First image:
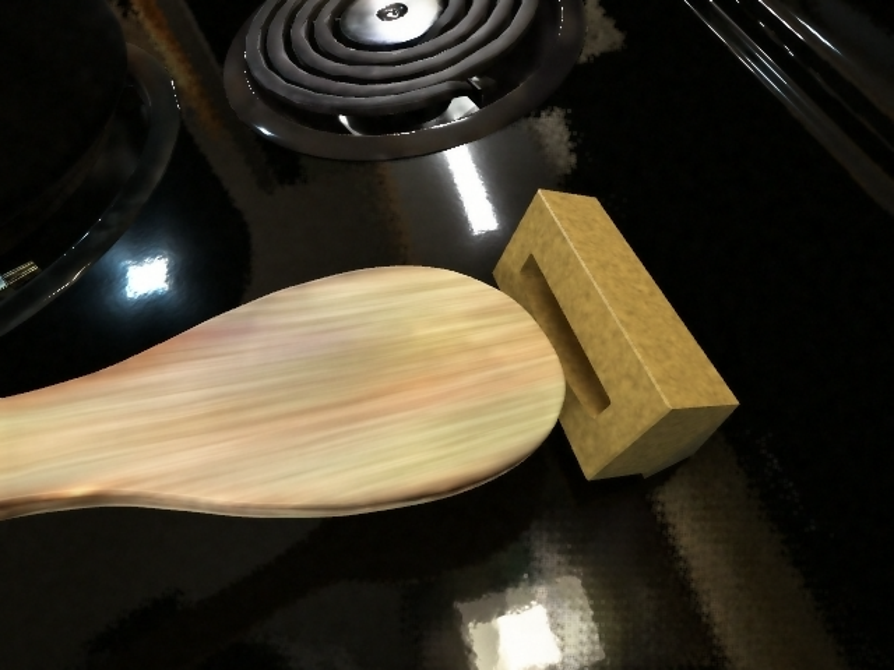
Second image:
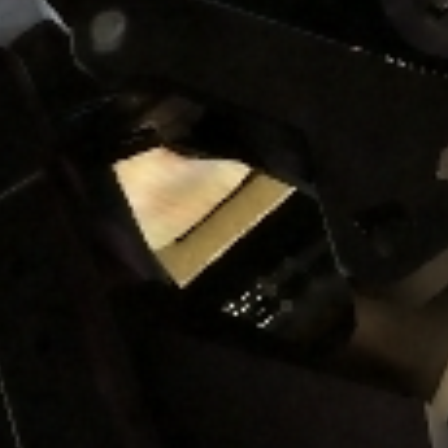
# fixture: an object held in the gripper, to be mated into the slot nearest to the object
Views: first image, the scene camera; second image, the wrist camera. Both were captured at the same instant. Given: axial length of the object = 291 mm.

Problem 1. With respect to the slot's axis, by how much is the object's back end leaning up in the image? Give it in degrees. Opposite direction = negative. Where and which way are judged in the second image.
0
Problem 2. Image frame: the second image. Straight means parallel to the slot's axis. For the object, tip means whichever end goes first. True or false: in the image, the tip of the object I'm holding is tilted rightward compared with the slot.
True
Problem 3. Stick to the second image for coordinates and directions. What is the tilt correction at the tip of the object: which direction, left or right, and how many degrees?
Left, 9°
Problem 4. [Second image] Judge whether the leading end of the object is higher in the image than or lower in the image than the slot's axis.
lower
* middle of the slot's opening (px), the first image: (557,332)
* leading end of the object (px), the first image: (545,342)
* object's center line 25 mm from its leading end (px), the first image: (458,359)
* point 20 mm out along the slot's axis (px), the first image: (492,331)
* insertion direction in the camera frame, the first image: [0.90, 0.01, 0.43]
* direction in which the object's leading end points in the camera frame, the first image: [0.89, -0.16, 0.43]
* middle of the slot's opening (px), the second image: (215,195)
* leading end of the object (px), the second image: (209,205)
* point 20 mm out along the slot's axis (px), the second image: (214,190)
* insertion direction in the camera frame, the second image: [0.03, 0.30, 0.95]
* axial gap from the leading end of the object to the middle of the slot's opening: 7.5 mm
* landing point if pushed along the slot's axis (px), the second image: (209,207)
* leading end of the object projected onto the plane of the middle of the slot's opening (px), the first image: (568,342)
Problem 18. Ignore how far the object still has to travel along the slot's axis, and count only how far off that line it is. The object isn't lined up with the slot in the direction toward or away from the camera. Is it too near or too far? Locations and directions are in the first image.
Too near
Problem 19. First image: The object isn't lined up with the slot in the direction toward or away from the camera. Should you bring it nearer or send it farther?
Farther
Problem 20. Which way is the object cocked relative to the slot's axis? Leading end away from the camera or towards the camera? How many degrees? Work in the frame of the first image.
0°
